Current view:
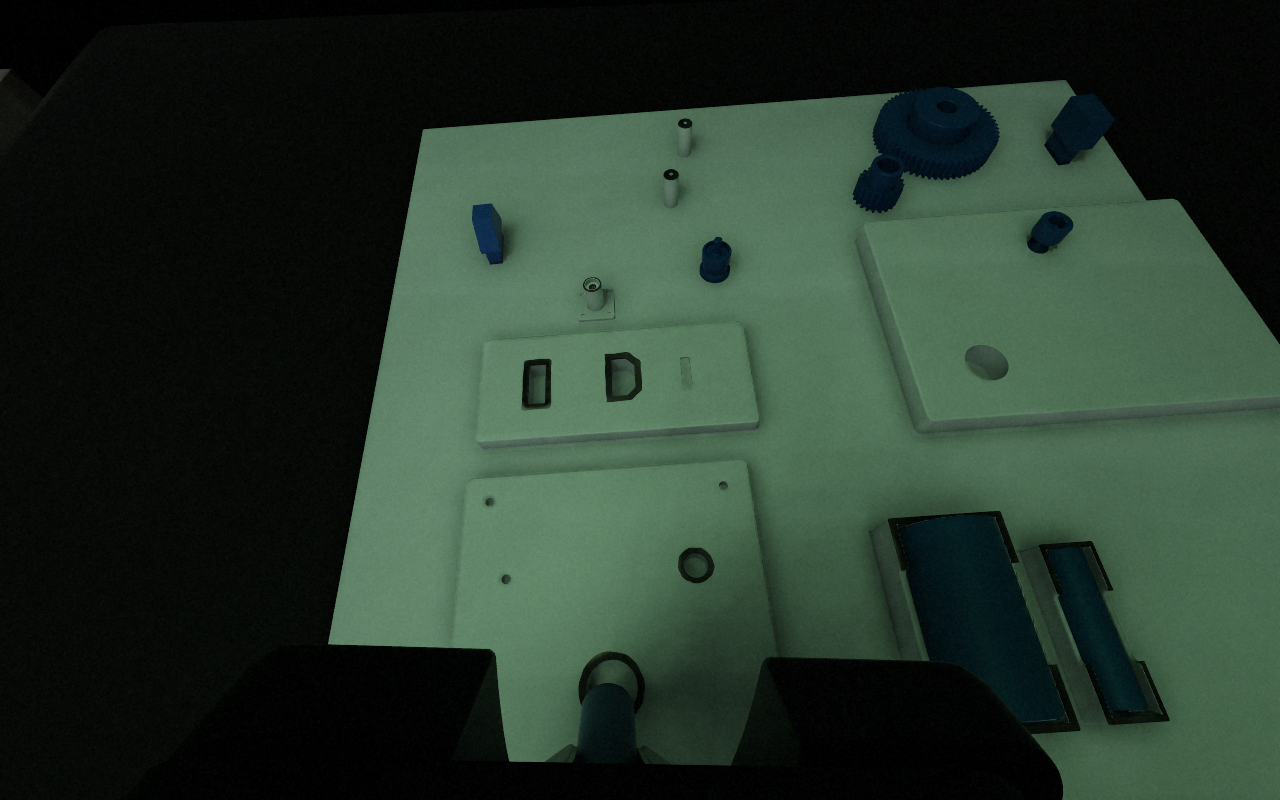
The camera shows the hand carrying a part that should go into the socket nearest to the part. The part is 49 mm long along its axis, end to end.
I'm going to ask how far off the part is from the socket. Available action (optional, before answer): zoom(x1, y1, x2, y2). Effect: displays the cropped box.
zoom(490, 600, 690, 800)
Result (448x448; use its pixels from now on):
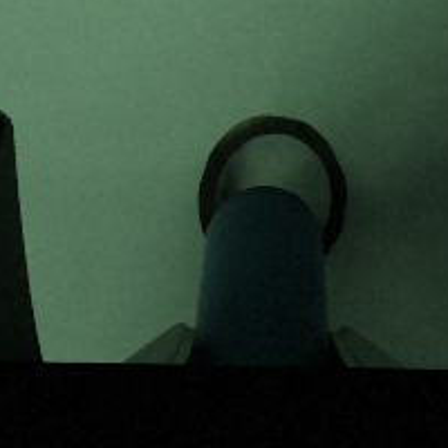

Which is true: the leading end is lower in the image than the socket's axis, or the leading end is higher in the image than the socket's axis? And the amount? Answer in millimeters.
Lower, 5.4 mm

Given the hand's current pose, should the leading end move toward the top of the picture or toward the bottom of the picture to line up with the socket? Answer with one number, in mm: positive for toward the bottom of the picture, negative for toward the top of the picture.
-5.4

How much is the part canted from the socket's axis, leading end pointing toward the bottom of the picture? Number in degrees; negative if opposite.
-23

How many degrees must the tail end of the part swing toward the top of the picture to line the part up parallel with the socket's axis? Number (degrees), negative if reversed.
+23

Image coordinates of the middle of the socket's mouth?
[272, 198]

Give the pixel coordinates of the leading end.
[263, 244]

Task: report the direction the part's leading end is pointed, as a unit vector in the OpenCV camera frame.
[-0.05, 0.07, 1.00]

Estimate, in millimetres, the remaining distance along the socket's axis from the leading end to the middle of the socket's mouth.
Hard to tell when looking along the axis: about 7 to 28 mm. A side view would help.

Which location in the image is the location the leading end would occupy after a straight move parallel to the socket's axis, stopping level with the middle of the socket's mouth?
[271, 240]
